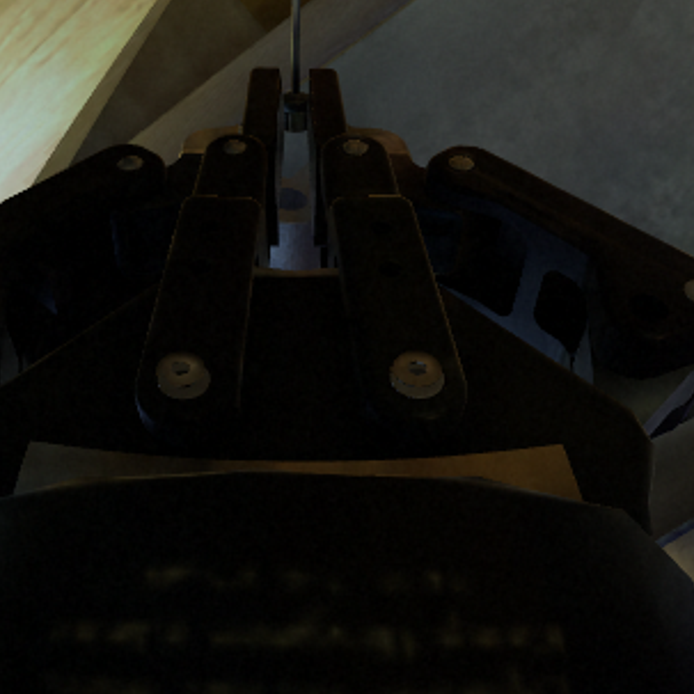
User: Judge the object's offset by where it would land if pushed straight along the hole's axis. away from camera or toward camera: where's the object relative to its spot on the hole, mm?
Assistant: toward camera, 3 mm
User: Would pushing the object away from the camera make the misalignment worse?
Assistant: No
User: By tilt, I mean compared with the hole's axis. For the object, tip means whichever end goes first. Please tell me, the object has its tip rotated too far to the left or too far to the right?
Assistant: Too far to the right.
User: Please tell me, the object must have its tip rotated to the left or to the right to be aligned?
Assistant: To the left.
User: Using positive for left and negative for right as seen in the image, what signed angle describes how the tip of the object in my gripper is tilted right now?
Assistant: -7°
